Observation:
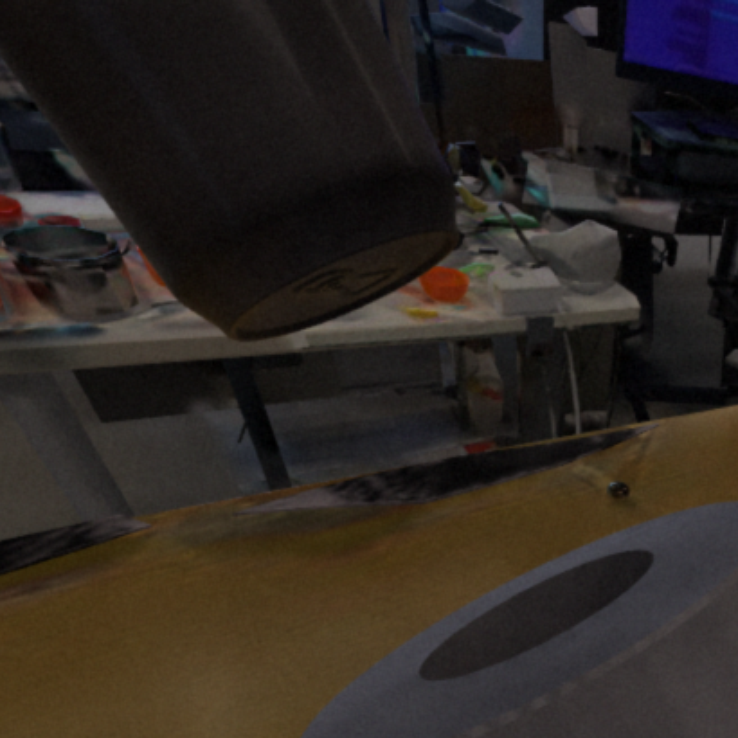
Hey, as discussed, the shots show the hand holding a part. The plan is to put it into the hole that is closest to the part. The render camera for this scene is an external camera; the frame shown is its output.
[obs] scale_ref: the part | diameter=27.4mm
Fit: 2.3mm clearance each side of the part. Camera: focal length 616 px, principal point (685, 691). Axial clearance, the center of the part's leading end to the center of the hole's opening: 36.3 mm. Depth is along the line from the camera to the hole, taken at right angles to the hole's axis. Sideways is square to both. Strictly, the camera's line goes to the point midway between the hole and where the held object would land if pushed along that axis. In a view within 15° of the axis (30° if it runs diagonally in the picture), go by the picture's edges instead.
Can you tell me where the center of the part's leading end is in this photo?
(349, 289)

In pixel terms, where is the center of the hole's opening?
(537, 608)

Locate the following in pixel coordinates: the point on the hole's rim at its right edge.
(648, 551)

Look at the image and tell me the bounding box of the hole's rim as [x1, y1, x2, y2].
[419, 549, 653, 680]

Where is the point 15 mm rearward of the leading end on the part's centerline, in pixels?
(235, 94)

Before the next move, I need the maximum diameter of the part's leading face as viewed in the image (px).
263

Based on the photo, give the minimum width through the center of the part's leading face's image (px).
55

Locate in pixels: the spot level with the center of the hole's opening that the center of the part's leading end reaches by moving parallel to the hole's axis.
(534, 614)

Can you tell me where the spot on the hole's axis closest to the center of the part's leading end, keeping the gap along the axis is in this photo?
(359, 292)

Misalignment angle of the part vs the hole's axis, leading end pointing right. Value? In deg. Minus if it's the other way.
1.0

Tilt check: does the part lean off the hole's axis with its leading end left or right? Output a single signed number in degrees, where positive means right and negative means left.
1.0

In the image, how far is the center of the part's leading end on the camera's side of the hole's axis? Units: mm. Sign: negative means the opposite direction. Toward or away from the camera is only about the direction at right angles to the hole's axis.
2.1

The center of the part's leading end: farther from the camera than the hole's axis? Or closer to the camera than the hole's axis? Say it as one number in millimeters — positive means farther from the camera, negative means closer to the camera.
-2.1

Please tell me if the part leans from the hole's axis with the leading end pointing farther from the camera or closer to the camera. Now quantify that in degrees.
5.4° farther
